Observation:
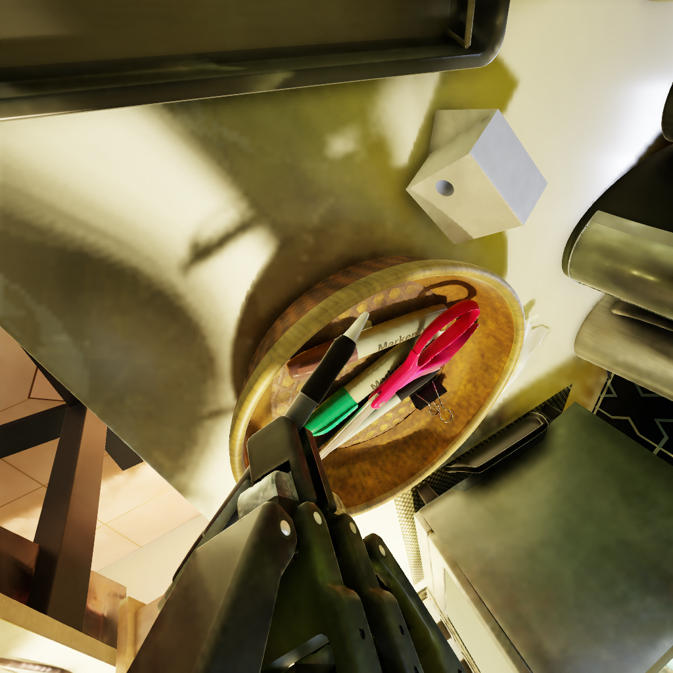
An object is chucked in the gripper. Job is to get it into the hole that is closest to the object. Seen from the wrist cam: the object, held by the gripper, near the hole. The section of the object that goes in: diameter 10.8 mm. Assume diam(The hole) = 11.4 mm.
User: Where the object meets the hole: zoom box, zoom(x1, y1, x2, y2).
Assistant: zoom(280, 100, 580, 400)
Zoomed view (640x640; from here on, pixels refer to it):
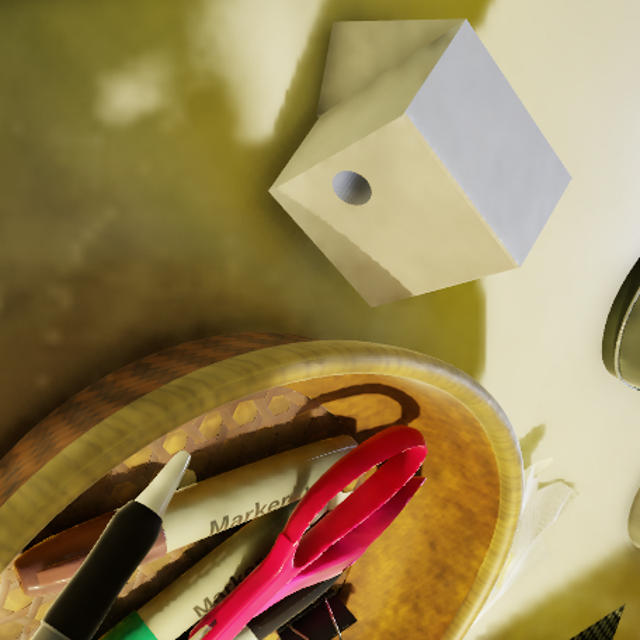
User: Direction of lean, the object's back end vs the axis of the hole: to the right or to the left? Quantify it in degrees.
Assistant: left, 1 deg
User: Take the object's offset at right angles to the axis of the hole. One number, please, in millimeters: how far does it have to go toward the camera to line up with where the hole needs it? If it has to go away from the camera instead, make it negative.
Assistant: -14.6 mm
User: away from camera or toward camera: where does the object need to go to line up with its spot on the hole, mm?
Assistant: away from camera, 14.6 mm
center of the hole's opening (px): (351, 188)
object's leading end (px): (186, 453)
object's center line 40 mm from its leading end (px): (84, 602)
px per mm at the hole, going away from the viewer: 2.7
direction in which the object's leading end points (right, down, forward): [0.56, -0.80, 0.21]
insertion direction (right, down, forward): [0.54, -0.81, 0.20]
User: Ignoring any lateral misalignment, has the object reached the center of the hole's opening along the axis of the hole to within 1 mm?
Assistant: no
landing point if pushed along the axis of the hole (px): (382, 156)
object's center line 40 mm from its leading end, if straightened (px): (87, 604)
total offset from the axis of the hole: 14.7 mm
